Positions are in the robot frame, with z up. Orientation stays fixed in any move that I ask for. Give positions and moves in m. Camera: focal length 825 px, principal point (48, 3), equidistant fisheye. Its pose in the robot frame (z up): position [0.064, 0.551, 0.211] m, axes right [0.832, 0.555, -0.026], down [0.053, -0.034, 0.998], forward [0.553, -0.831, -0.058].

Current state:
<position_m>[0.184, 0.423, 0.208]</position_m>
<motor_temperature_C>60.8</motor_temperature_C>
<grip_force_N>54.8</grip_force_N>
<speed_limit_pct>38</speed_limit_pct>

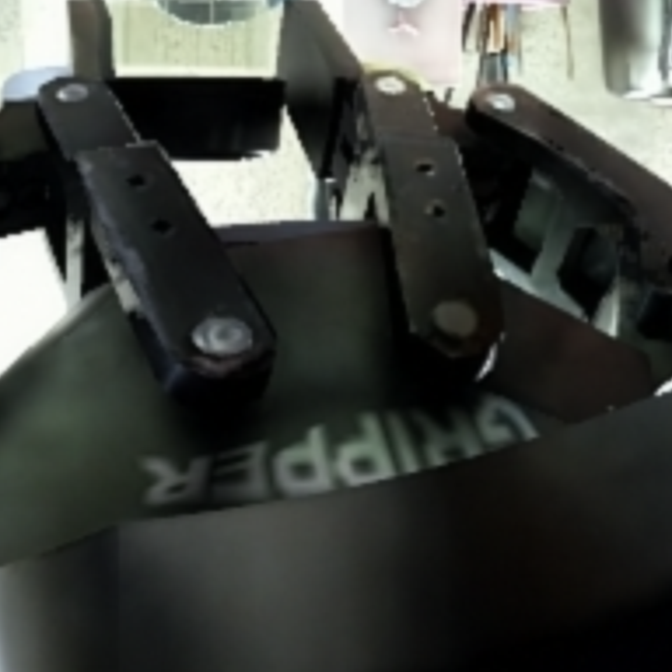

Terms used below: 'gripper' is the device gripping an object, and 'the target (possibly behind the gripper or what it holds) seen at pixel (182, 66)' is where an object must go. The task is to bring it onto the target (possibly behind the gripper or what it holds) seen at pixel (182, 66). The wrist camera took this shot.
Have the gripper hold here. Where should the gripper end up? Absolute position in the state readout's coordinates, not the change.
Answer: [0.184, 0.423, 0.208]
